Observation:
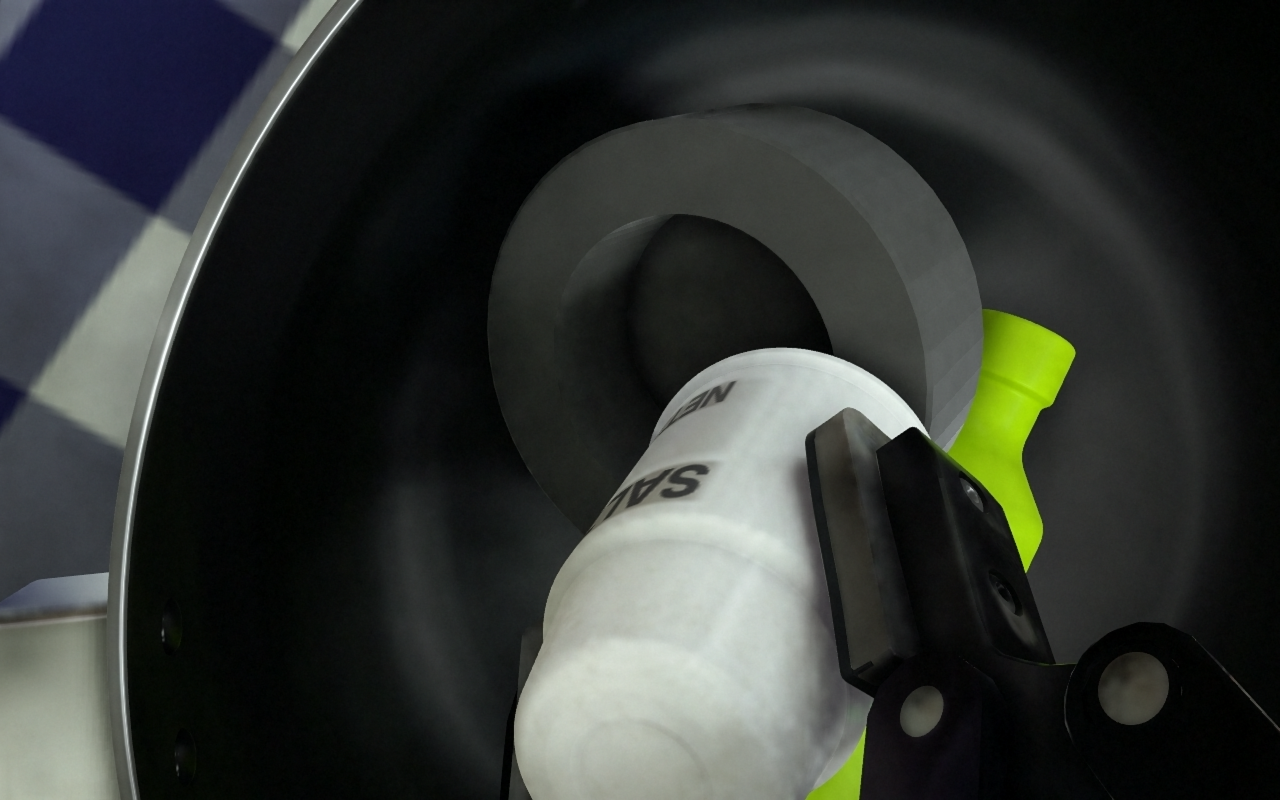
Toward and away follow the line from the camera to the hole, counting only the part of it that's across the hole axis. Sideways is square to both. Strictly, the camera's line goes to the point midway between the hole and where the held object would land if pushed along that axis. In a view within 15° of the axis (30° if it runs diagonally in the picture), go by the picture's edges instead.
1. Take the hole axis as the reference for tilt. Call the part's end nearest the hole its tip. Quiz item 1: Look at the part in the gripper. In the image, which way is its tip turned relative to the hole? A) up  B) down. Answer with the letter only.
A
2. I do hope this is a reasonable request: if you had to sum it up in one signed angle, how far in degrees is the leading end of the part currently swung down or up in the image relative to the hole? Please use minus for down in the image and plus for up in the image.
+7.8°
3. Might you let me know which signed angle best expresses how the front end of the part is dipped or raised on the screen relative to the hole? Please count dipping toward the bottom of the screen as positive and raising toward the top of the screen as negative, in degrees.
-7.8°
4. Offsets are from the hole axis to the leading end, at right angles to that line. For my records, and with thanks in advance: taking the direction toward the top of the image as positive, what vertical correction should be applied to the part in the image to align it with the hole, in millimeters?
+24.5 mm
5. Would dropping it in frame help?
No
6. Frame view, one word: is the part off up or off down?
down
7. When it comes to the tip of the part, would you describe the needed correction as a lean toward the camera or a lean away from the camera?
Toward
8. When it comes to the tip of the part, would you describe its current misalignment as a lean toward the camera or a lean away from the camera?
Away
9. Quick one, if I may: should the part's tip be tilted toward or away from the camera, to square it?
Toward
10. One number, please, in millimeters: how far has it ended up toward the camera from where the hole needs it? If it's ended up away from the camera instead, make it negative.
+5.9 mm
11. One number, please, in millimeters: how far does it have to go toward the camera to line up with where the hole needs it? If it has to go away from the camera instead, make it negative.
-5.9 mm
